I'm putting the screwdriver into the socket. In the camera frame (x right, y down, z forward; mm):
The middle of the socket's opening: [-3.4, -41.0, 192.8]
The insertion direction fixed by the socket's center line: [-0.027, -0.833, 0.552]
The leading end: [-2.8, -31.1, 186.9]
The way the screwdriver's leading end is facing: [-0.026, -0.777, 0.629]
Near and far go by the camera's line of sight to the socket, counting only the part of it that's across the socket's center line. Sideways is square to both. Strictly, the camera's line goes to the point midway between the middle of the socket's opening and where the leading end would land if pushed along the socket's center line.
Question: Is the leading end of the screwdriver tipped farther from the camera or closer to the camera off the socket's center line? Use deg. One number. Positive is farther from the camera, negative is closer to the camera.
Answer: 5
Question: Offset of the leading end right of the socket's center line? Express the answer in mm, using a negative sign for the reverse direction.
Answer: 0
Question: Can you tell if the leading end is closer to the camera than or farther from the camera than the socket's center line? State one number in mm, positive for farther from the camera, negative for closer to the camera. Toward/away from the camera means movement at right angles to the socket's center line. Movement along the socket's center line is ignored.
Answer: 1
